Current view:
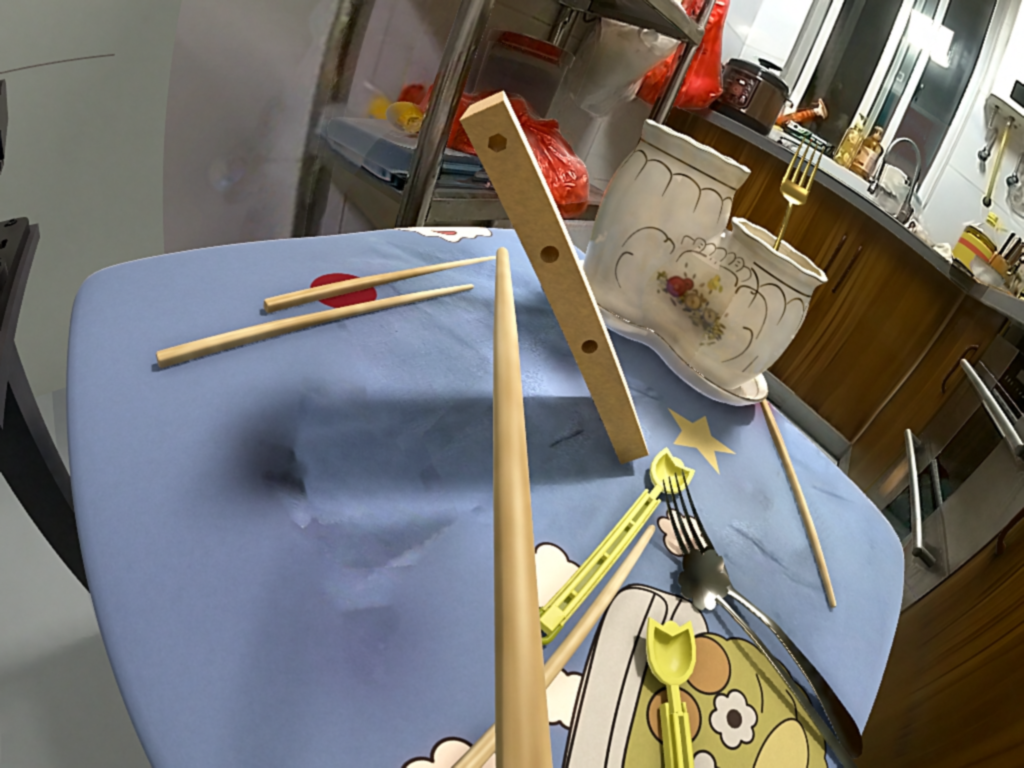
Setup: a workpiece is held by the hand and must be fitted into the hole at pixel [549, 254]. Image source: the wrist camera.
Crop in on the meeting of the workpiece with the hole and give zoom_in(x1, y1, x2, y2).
zoom_in(430, 130, 620, 320)
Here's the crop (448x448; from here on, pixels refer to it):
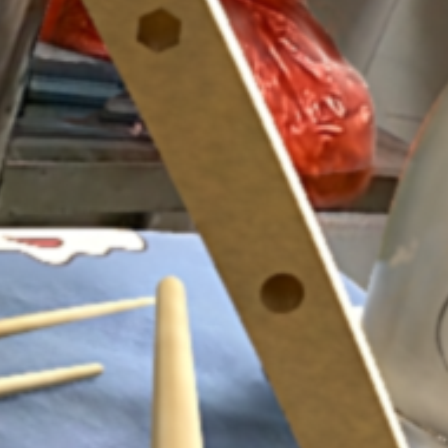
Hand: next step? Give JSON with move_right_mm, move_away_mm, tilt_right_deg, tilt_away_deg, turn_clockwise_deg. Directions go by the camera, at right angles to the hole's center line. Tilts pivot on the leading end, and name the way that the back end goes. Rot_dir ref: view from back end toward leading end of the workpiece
{"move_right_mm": 16.3, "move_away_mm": 10.3, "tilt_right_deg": -1, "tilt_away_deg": -1, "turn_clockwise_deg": 0}
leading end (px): (170, 285)
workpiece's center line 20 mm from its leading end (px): (172, 348)
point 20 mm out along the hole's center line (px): (294, 349)
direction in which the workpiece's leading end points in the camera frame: [-0.03, -0.64, 0.77]
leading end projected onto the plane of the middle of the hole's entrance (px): (170, 245)
